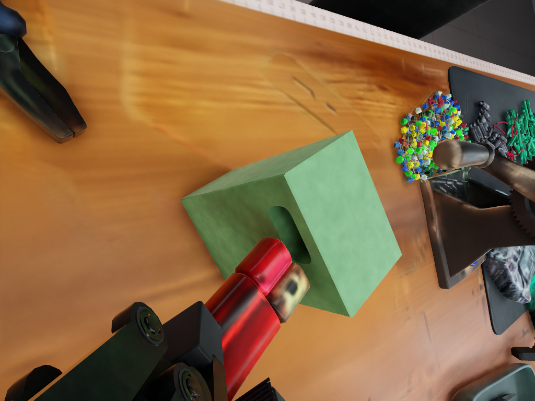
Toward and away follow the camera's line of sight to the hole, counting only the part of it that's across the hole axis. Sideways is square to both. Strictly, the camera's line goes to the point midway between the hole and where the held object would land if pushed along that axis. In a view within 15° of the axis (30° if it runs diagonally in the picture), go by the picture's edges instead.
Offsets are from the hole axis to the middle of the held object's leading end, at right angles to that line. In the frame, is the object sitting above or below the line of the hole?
Below
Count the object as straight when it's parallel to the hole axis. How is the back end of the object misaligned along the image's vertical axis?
Tilted down
